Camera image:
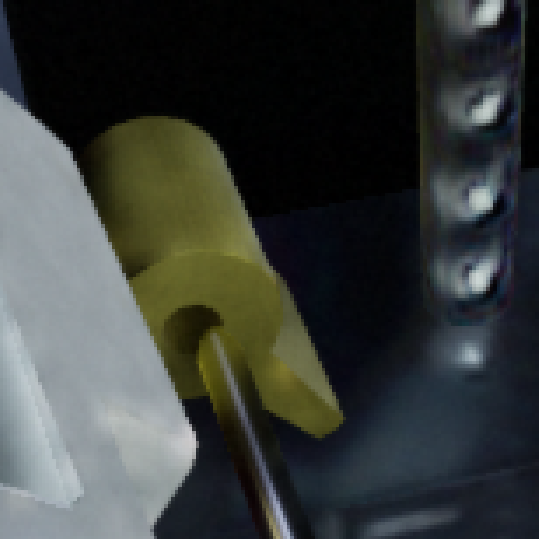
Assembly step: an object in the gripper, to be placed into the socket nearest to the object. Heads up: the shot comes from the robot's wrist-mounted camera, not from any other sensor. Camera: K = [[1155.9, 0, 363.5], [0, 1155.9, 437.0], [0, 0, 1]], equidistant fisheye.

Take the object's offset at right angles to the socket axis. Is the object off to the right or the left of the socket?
It's off to the right.
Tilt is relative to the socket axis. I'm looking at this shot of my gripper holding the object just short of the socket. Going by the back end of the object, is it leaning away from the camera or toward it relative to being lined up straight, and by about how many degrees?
Away from the camera, 3.9°
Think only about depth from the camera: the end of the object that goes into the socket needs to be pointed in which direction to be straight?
Away from the camera
